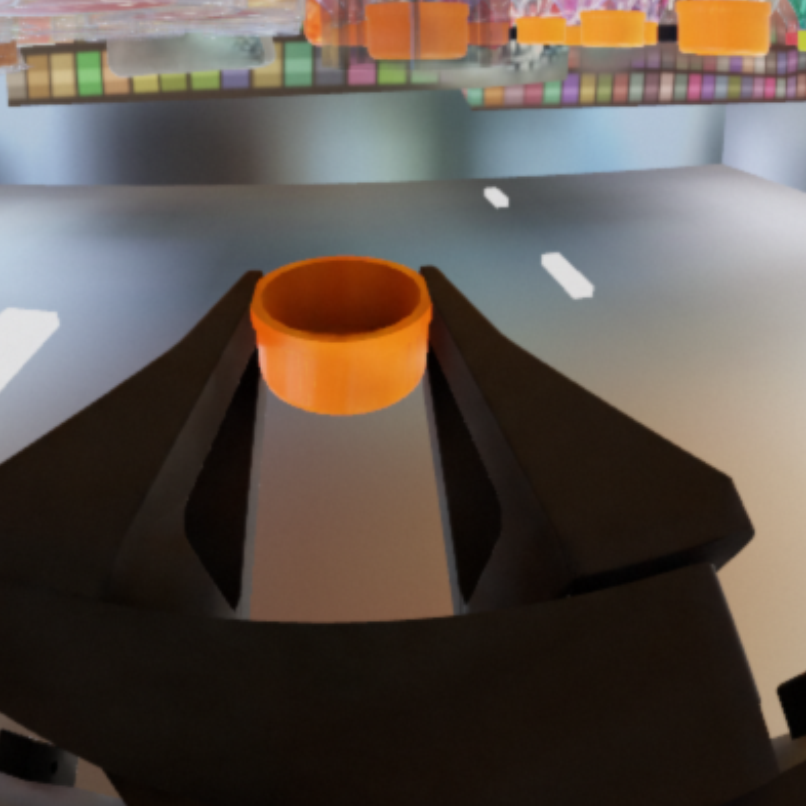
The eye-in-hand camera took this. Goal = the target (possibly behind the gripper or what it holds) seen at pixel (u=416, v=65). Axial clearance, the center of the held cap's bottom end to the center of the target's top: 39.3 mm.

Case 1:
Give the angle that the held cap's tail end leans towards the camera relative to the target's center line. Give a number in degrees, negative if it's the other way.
-4
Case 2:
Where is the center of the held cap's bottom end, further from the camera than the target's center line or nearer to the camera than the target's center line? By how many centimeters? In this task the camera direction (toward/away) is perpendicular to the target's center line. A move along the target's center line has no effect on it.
Unclear from this view: probably between 1.00 cm further and 2.40 cm further. I'd look again from closer, or from another side.
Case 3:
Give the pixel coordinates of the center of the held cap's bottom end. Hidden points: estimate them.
(340, 293)
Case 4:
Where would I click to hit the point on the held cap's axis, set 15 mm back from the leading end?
(343, 363)
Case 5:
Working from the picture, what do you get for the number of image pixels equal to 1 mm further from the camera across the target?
0.6
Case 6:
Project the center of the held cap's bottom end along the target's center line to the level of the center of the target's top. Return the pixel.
(335, 63)
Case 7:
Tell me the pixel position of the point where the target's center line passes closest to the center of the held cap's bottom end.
(415, 326)
